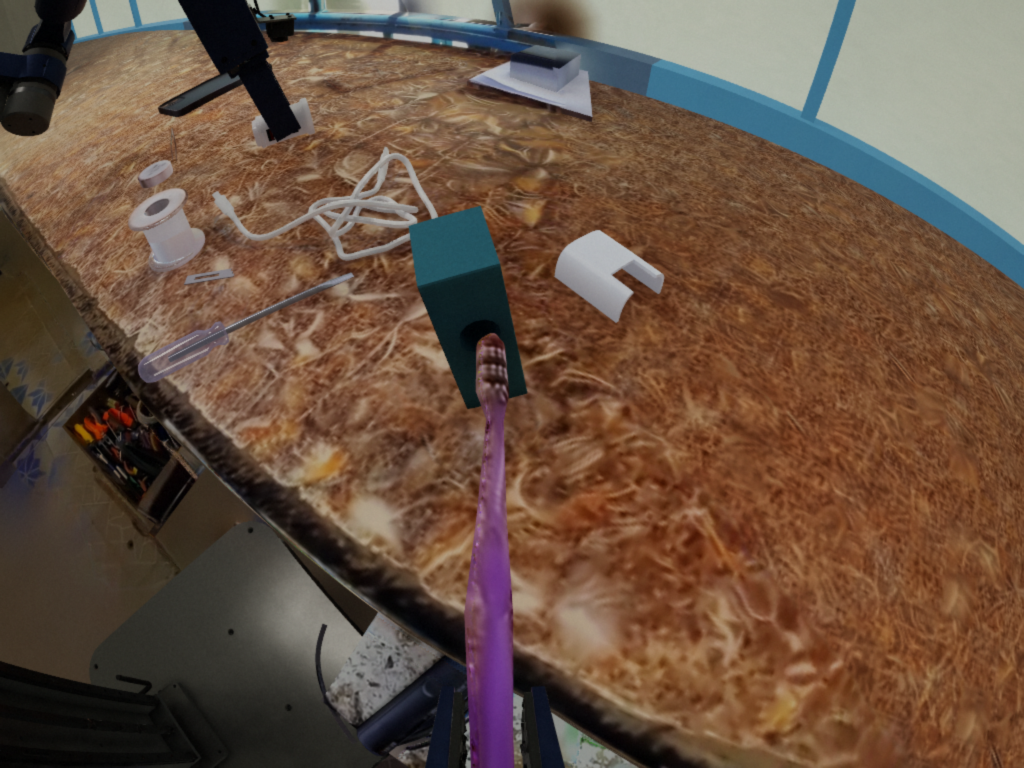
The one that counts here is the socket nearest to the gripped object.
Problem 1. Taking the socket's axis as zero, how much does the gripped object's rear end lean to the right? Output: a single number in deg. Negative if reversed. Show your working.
Leading end at (491, 338)
50 mm back along its center line: (490, 448)
If it were straight, that would be at (519, 443)
The difference has a component of 29.3 px to the left
At about 2.82 px/mm, that's 29.3 / 2.82 = 10.4 mm
Its rear end leans asin(10.4 / 50) = 12° that way, so its leading end points to the right
So: -12
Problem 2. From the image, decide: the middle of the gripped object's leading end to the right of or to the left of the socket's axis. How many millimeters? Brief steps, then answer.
Leading end at (491, 338), socket at (479, 336)
Gap along the axis ≈ 4.3 mm
Pushed straight in, it lands at (488, 331)
Its miss has a component of 10.9 px to the right
Scale that way ≈ 2.4 px/mm
Offset = 10.9 / 2.4 = 4.5 mm
So: right, 4.5 mm
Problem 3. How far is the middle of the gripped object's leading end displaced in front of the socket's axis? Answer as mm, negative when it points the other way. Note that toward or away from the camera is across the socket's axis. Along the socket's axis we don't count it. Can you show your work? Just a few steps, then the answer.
Leading end at (491, 338), socket at (479, 336)
Gap along the axis ≈ 4.3 mm
Pushed straight in, it lands at (488, 331)
Its miss has a component of 2.5 px toward the viewer
Scale that way ≈ 1.56 px/mm
Offset = 2.5 / 1.56 = 1.6 mm
So: 1.6
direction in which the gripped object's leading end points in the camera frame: [-0.02, -0.83, 0.56]
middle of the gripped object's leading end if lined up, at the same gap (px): (481, 343)
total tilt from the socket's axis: 12°
